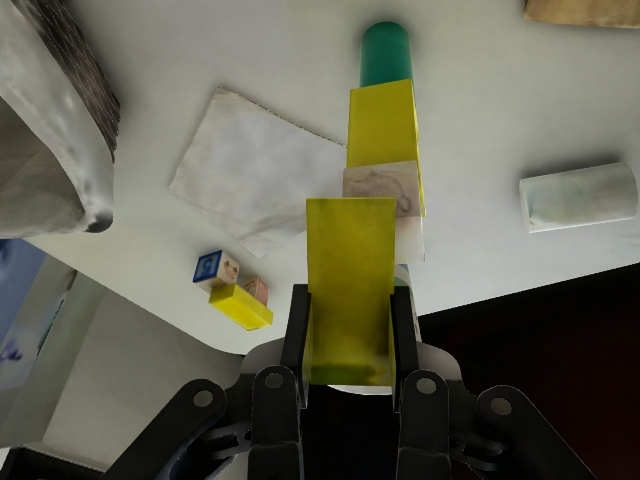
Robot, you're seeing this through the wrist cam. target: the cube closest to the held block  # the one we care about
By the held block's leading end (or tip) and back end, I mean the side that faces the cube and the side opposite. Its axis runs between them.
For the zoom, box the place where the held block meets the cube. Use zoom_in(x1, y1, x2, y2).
zoom_in(210, 150, 470, 410)
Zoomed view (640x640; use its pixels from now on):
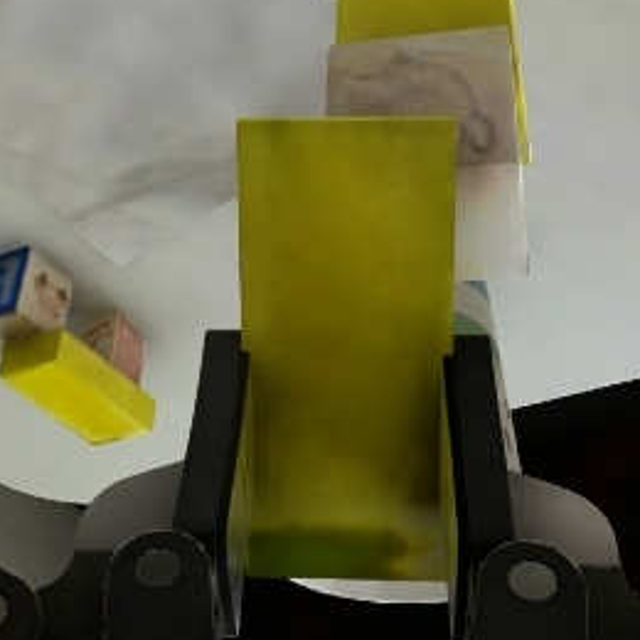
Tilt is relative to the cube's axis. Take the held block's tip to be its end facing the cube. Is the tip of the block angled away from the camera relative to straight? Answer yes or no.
yes
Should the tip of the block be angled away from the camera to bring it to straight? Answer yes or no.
no
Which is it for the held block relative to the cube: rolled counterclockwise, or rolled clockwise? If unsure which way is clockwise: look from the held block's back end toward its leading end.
clockwise
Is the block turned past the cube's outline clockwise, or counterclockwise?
clockwise
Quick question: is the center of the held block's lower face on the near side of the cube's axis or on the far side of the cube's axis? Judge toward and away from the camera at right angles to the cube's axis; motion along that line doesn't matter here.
far side
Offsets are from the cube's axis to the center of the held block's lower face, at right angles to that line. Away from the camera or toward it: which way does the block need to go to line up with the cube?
toward
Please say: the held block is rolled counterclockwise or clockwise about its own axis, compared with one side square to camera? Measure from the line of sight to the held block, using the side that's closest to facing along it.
counterclockwise
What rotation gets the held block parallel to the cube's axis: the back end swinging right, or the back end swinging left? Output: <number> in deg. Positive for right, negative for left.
-1
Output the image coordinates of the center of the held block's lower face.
(348, 288)
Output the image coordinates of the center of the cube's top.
(429, 231)
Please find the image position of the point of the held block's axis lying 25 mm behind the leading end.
(345, 413)
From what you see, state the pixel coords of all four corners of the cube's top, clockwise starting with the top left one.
(316, 179), (521, 159), (533, 278), (351, 291)
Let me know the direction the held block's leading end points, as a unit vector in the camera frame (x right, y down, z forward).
[0.07, -0.61, 0.79]
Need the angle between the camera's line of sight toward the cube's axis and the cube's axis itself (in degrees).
52°
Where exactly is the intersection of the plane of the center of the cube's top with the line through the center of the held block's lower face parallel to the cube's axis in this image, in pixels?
(349, 236)
